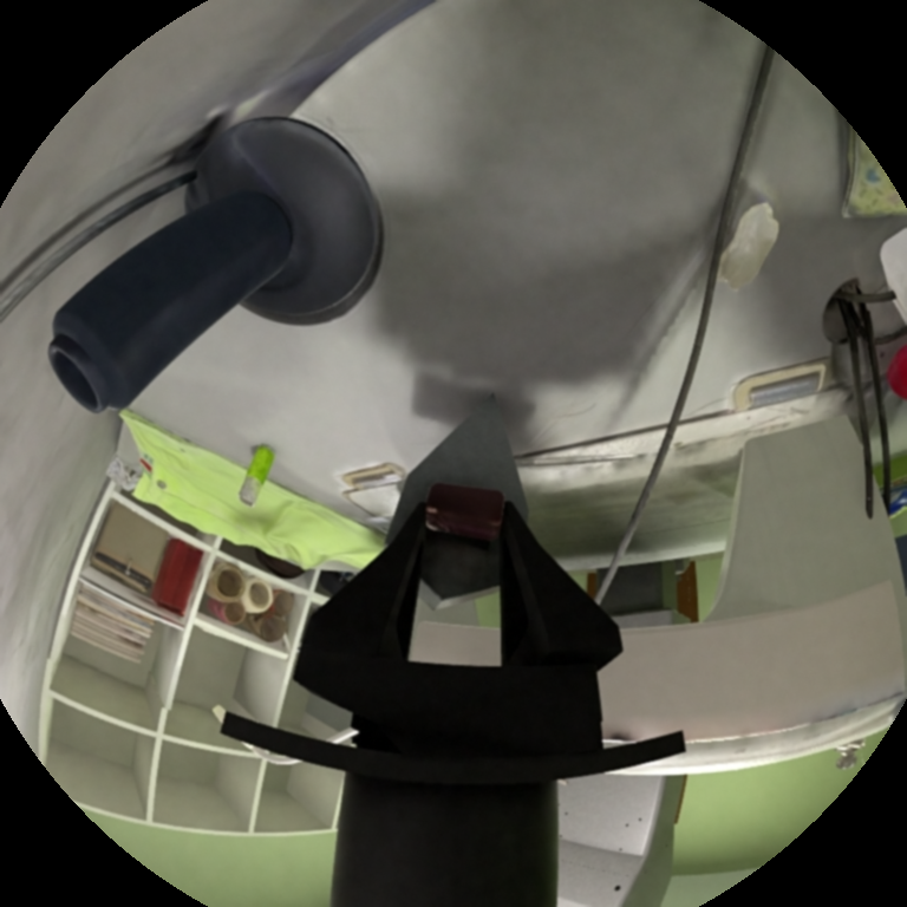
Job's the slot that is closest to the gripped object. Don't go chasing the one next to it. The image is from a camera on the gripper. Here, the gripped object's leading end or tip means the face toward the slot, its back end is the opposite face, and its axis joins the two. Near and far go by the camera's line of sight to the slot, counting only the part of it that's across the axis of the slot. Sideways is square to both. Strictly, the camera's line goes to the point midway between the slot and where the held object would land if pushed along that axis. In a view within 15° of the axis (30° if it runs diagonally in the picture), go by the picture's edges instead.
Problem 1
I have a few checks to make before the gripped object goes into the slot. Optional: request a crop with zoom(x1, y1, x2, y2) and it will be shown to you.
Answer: zoom(380, 440, 530, 590)
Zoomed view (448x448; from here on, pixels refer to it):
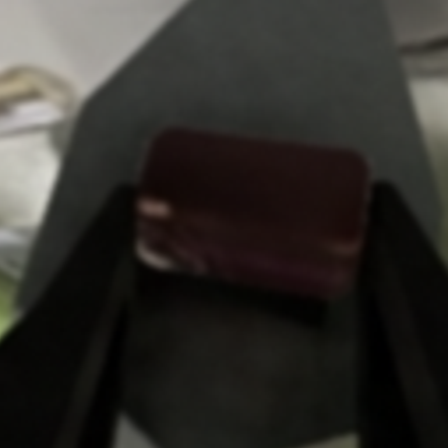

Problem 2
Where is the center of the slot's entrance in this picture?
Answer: (242, 256)

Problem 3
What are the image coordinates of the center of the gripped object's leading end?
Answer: (250, 242)

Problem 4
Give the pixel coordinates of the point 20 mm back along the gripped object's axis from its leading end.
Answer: (238, 185)

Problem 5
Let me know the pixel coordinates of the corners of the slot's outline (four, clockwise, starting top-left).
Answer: (148, 178), (357, 239), (338, 334), (120, 272)

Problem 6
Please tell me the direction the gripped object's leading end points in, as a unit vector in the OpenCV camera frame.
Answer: [0.11, 0.55, 0.83]

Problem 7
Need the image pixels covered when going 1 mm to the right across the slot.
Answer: 6.5

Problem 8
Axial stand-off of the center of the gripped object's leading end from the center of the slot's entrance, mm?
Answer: 5 mm

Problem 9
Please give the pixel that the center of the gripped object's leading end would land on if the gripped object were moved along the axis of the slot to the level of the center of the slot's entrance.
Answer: (243, 254)

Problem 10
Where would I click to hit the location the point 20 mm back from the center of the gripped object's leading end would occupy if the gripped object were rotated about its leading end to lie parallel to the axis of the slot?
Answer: (280, 189)

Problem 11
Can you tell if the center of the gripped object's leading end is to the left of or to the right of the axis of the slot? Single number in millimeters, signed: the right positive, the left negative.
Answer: 0

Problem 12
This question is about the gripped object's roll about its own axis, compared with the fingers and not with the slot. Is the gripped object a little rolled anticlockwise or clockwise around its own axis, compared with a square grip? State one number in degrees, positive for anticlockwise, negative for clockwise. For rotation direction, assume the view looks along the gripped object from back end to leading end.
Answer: -9.2

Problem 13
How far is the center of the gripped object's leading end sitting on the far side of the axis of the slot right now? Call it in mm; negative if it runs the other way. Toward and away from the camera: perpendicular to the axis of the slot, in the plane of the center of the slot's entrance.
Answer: 0

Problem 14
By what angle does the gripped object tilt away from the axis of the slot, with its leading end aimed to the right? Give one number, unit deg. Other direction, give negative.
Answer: 14.7

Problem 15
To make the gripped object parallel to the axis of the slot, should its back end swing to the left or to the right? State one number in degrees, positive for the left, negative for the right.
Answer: -14.7
